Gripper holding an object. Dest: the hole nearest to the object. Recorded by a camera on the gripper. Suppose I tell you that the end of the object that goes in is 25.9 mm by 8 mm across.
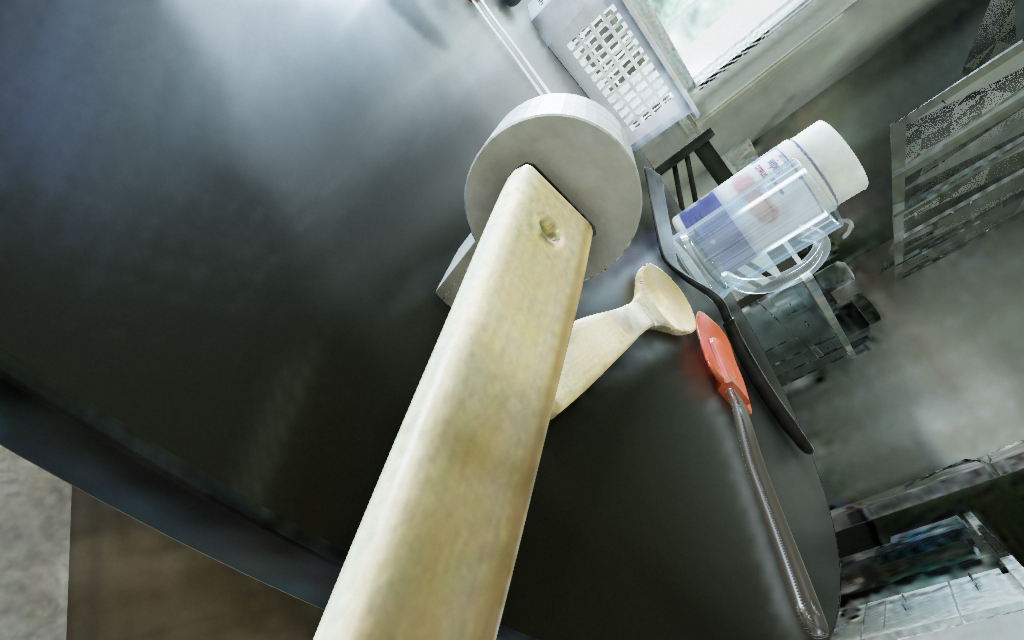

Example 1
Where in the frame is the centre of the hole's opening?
[551, 208]

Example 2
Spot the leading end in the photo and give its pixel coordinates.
[553, 199]

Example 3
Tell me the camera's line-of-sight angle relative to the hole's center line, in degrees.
20

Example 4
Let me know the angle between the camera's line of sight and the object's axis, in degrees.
36

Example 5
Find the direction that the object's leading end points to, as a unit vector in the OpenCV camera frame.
[0.25, -0.72, 0.65]

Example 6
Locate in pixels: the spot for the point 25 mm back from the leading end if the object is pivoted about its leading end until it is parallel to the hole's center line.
[545, 238]

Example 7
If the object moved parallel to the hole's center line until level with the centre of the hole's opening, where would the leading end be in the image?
[554, 193]

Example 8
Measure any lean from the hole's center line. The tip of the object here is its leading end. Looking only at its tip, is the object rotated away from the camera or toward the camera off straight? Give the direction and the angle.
Toward the camera, 17°

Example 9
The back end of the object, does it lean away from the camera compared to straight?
Yes

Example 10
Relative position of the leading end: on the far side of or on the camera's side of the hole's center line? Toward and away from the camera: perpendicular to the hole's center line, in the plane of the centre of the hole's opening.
Camera's side

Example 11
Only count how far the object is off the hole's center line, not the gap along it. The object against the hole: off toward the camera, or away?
toward the camera

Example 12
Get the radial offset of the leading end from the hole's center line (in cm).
0.4

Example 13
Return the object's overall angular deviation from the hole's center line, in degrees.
17
